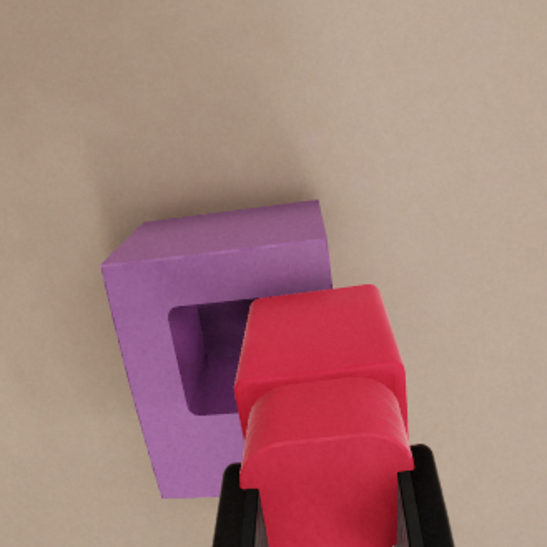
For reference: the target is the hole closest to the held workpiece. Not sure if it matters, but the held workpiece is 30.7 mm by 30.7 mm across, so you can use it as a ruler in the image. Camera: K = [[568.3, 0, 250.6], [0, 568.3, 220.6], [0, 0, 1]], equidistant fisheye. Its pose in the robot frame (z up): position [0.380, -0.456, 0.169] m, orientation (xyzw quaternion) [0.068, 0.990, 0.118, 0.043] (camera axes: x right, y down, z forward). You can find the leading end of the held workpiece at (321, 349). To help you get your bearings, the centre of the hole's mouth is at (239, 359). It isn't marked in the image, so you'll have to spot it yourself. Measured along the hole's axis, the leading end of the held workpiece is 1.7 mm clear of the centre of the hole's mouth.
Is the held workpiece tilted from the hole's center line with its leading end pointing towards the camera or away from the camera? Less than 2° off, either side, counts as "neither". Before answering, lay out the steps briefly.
Leading end at (321, 349)
50 mm back along its center line: (329, 484)
If it were straight, that would be at (333, 485)
The difference has a component of 1.1 px towards the camera
At about 4.59 px/mm, that's 1.1 / 4.59 = 0.2 mm
Its tail end leans asin(0.2 / 50) = 0° that way
Final answer: neither
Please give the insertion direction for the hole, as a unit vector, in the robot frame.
[0.00, 0.00, -1.00]
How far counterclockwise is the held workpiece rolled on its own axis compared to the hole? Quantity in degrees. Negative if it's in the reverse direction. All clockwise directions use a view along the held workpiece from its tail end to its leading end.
1
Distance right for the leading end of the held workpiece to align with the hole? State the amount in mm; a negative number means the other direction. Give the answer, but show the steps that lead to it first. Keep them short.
Leading end at (321, 349), hole at (239, 359)
Gap along the axis ≈ 1.7 mm
Pushed straight in, it lands at (321, 346)
Its miss has a component of 81.0 px right
Scale that way ≈ 4.11 px/mm
Offset = 81.0 / 4.11 = 19.7 mm
Final answer: -19.7
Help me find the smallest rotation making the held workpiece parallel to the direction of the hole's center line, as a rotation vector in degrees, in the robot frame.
[0, -1, 0]
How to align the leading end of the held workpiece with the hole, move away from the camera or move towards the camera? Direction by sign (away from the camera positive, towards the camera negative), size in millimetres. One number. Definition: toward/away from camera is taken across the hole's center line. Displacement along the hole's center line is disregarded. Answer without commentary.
4.6
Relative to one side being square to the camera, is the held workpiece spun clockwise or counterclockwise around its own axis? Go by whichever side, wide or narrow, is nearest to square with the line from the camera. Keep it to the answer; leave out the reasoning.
counterclockwise
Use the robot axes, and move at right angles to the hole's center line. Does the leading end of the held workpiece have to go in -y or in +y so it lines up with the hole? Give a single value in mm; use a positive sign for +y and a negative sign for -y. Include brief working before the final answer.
Move right ≈ -19.7 mm, along [-0.99, 0.17, 0.00]
Move away from the camera ≈ 4.6 mm, along [0.17, 0.99, 0.00]
y: -19.7 × 0.17 + 4.6 × 0.99 = 1.2 mm
Final answer: 1.2
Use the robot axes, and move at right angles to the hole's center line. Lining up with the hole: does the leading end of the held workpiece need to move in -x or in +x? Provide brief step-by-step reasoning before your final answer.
Move right ≈ -19.7 mm, along [-0.99, 0.17, 0.00]
Move away from the camera ≈ 4.6 mm, along [0.17, 0.99, 0.00]
x: -19.7 × -0.99 + 4.6 × 0.17 = 20.3 mm
Final answer: +x
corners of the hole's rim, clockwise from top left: (165, 307), (295, 293), (309, 406), (189, 416)
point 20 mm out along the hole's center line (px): (231, 402)
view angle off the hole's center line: 28°
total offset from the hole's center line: 20.3 mm
